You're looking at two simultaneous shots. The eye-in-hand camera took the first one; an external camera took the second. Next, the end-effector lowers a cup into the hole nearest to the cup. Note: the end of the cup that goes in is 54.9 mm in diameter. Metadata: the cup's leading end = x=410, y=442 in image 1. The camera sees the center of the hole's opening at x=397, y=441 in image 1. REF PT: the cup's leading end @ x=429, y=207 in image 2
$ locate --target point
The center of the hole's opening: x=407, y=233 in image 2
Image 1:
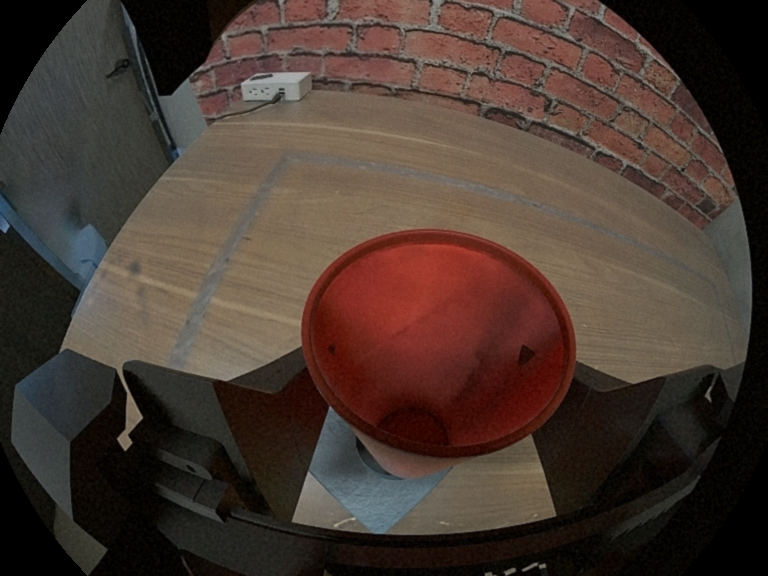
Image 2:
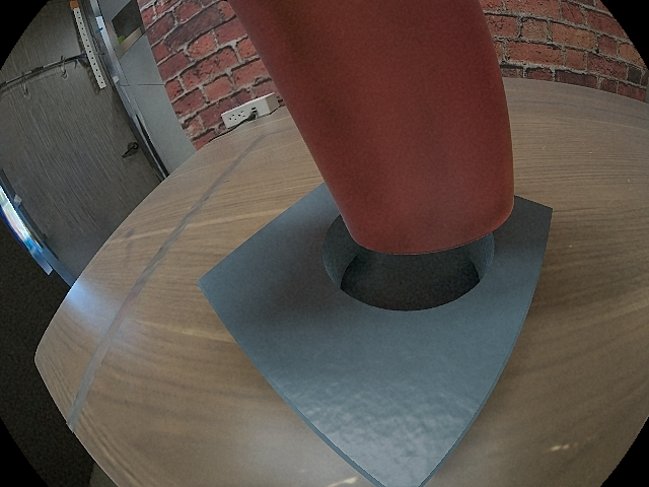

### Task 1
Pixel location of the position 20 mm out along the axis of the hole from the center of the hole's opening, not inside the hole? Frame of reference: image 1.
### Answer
x=401, y=441
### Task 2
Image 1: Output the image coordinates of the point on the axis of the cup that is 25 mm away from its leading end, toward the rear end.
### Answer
x=413, y=432
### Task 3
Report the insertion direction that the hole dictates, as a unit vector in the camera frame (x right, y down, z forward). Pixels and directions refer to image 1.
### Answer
[-0.10, 0.49, 0.87]
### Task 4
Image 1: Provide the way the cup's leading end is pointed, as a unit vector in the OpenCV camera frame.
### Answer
[0.01, 0.71, 0.71]
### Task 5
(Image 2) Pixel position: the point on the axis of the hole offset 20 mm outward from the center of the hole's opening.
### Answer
x=402, y=180
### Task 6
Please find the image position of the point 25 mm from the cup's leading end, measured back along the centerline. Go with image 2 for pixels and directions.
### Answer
x=407, y=125
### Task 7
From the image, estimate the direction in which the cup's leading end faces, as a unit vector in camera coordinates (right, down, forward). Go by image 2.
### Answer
[0.36, 0.84, 0.40]
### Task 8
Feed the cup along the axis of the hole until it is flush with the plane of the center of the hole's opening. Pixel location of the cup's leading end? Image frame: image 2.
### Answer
x=430, y=231
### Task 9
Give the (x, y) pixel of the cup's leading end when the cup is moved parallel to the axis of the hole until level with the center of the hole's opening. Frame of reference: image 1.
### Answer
x=408, y=442
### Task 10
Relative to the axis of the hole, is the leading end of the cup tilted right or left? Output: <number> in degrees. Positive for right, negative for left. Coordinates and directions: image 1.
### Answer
6
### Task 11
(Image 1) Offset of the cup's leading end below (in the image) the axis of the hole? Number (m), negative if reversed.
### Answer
0.001
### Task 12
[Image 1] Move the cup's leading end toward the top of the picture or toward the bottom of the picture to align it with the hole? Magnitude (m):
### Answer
Up, 0.001 m
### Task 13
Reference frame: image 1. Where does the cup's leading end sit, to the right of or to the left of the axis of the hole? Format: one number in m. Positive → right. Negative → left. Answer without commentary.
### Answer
0.008
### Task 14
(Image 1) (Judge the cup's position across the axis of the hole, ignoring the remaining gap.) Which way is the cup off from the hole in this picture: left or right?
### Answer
right
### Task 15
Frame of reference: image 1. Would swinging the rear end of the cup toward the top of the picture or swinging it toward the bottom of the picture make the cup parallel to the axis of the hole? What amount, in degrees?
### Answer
Down, 16 degrees
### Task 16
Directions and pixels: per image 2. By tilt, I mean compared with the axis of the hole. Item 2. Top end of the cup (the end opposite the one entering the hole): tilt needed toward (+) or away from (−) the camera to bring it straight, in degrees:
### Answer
14°
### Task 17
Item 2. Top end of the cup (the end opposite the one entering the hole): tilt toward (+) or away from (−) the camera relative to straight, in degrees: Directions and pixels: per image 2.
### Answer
-14°
